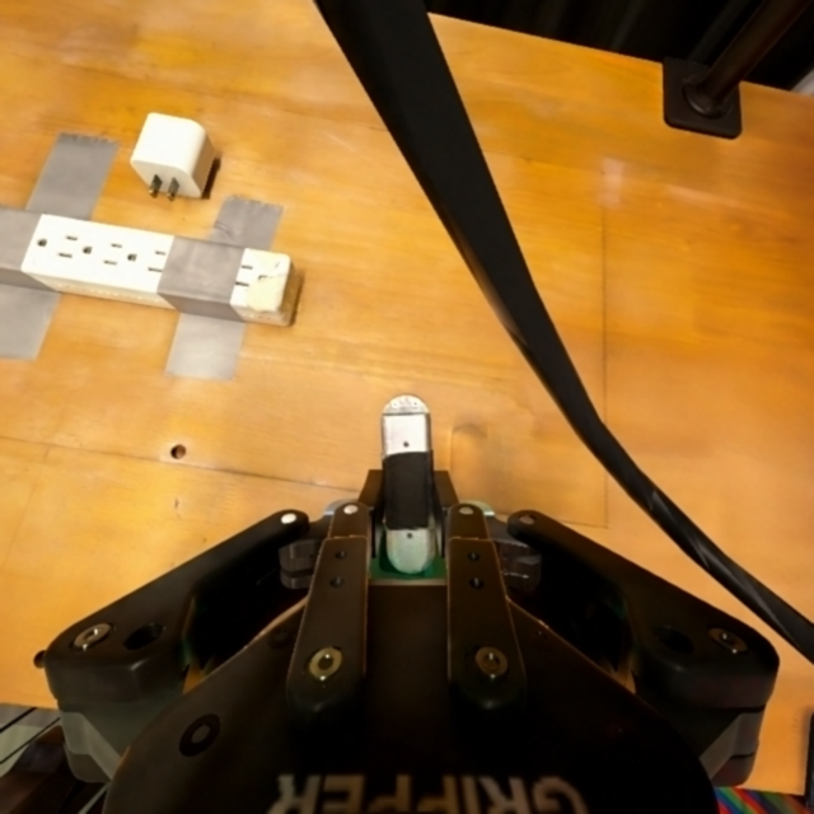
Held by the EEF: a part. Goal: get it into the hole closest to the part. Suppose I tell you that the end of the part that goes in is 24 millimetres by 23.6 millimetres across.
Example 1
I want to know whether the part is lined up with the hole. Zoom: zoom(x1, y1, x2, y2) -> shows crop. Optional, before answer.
zoom(290, 440, 550, 700)
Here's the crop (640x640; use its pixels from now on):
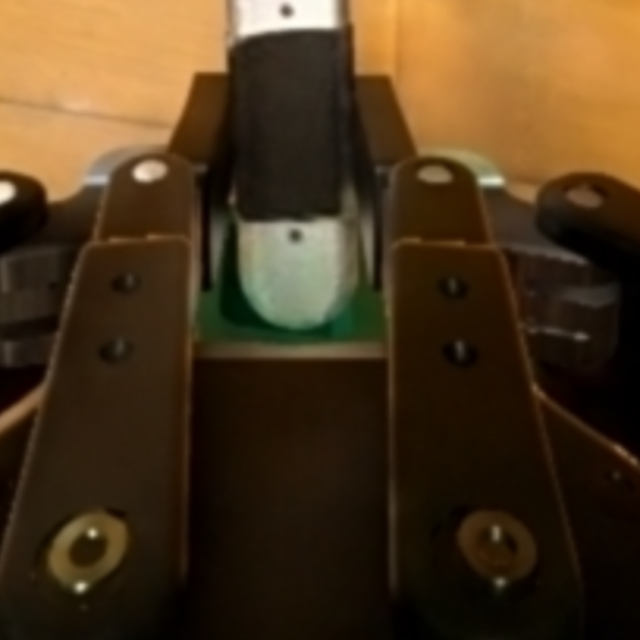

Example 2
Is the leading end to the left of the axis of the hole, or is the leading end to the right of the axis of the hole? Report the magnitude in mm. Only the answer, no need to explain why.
4.0 mm right

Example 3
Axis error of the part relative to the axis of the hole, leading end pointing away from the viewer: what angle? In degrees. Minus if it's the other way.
-11

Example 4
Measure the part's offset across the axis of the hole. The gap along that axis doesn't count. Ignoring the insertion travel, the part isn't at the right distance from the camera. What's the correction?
Move it farther from the camera.

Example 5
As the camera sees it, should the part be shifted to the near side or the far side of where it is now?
the far side

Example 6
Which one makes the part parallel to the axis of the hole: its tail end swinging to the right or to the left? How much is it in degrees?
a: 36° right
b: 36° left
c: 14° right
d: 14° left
c

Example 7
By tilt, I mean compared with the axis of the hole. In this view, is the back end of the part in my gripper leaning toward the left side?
Yes
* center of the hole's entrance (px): (286, 277)
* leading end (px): (300, 298)
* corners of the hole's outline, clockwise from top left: (228, 222), (345, 239), (353, 341), (216, 322)
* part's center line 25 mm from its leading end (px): (295, 187)
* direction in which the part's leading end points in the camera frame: [0.04, 0.99, 0.14]
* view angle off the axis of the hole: 46°
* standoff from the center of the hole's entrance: 3.7 mm
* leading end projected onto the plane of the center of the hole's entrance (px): (297, 311)
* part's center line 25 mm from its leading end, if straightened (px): (322, 204)
